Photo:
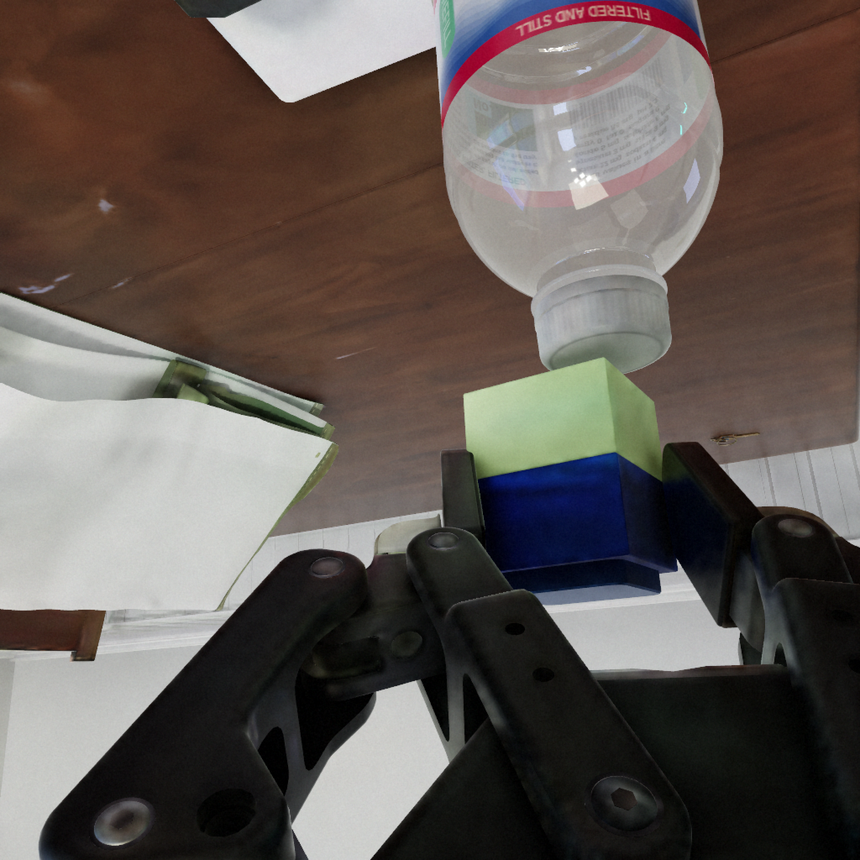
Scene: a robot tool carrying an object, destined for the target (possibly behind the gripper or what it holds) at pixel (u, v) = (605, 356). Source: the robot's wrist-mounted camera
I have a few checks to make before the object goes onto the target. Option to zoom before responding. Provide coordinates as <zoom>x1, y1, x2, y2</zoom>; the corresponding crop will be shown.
<zoom>380, 160, 860, 640</zoom>
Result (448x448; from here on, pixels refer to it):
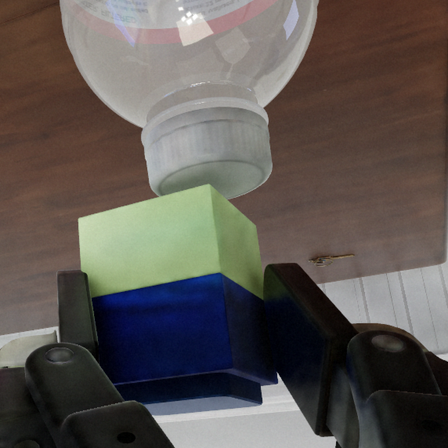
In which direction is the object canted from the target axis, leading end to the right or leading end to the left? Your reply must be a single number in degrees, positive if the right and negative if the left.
1
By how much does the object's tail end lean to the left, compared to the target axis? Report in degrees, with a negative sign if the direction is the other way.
1
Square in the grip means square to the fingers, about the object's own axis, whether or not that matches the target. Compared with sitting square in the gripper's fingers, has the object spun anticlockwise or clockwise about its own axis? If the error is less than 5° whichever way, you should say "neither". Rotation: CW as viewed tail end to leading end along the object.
anticlockwise
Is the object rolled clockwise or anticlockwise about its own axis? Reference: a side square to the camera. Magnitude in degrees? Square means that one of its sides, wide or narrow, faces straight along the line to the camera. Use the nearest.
21° anticlockwise
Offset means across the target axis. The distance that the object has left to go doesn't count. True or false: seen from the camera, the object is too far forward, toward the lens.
False
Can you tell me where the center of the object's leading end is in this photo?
(169, 221)
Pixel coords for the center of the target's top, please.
(210, 183)
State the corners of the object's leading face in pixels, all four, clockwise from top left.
(77, 217), (209, 182), (256, 224), (137, 251)
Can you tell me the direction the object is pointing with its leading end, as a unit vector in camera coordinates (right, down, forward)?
[-0.04, -0.95, 0.32]
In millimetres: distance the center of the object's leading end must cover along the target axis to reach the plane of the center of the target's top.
6 mm
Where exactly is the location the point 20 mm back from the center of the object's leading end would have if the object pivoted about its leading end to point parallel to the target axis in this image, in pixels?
(178, 303)
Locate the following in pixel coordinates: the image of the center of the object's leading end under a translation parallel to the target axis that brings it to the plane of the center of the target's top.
(166, 197)
